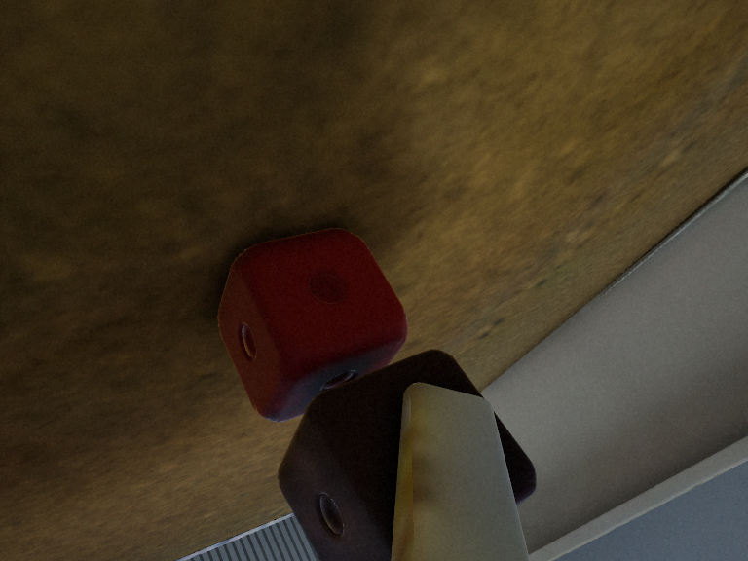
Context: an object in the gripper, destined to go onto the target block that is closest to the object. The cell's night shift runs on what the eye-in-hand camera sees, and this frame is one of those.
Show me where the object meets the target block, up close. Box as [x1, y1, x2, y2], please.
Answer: [200, 210, 520, 530]
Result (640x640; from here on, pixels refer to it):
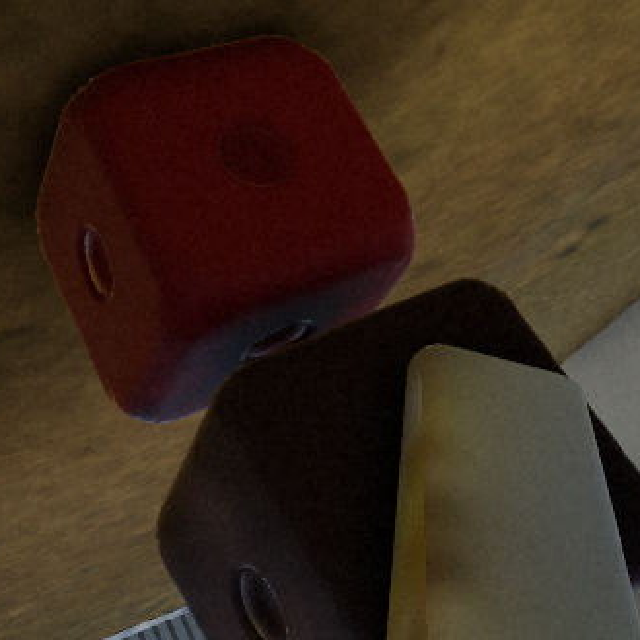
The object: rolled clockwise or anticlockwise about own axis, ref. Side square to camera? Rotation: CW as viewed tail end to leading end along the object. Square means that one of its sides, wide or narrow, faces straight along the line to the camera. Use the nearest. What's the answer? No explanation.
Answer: Clockwise
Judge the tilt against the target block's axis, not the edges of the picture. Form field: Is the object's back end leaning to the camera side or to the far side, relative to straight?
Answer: The back end leans 2.9° to the camera side.
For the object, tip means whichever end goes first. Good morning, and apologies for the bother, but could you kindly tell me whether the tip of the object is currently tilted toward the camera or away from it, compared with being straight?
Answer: Away
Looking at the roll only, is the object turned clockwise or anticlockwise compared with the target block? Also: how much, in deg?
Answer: 1.4 degrees clockwise
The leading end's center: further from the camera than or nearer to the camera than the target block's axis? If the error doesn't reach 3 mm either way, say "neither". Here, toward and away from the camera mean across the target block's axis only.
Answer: Nearer
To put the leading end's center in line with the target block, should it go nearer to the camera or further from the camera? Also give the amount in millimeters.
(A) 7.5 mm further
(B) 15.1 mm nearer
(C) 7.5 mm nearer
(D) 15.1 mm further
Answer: A
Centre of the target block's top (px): (278, 343)
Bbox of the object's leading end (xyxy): [141, 257, 485, 528]
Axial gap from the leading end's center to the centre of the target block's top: 9.2 mm
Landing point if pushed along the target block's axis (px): (273, 323)
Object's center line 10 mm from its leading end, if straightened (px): (352, 477)
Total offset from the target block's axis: 7.5 mm
